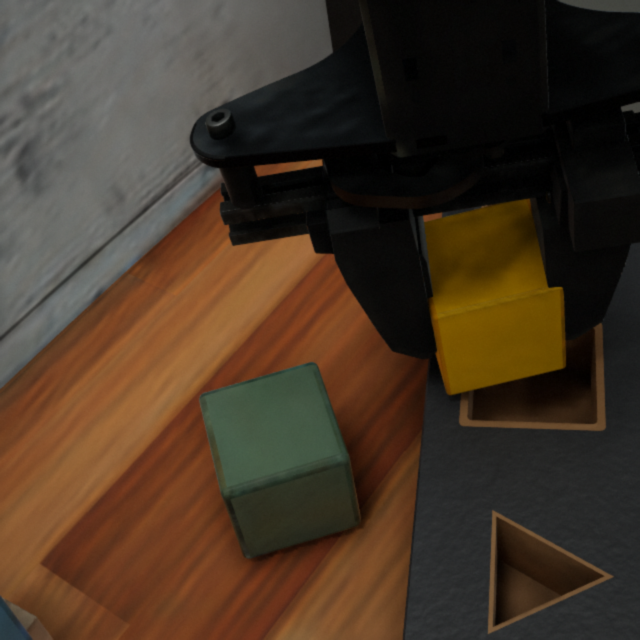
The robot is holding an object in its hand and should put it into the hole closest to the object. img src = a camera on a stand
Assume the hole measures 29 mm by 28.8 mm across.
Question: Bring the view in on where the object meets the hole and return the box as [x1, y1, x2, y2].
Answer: [250, 160, 640, 550]
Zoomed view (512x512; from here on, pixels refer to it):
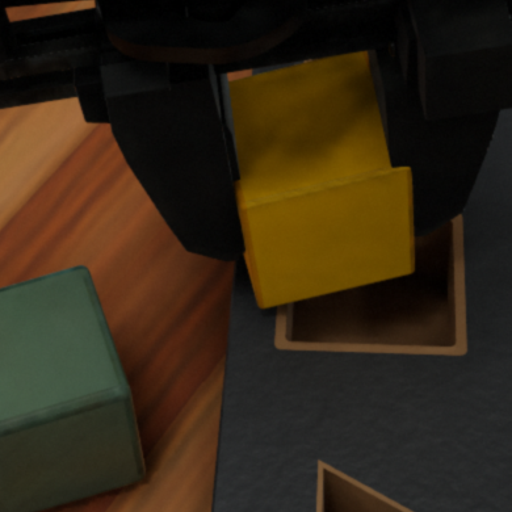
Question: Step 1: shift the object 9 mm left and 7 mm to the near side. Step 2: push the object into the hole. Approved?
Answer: Not yet. That move goes the wrong way. Swing the object's top 3 degrees right and 4 degrees to the far side, pivoting on its bottom. Twist it 16 degrees clockwise, as seen from its top. Shift the object 9 mm right and 7 mm to the near side. Then push it straight in.
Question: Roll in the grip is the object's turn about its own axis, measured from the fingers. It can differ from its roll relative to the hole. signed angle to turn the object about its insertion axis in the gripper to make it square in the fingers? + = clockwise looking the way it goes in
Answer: +7°
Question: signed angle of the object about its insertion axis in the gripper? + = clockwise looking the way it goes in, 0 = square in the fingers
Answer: -7°
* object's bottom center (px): (318, 232)
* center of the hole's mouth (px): (371, 278)
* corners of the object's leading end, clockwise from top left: (226, 193), (373, 157), (417, 274), (259, 312)
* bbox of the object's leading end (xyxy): [226, 157, 417, 312]
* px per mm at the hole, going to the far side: 4.4
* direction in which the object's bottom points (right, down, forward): [0.20, 0.62, 0.76]
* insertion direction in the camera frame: [0.13, 0.67, 0.73]
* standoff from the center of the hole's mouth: 4 mm
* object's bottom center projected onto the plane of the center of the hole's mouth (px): (318, 246)
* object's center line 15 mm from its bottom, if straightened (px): (317, 175)
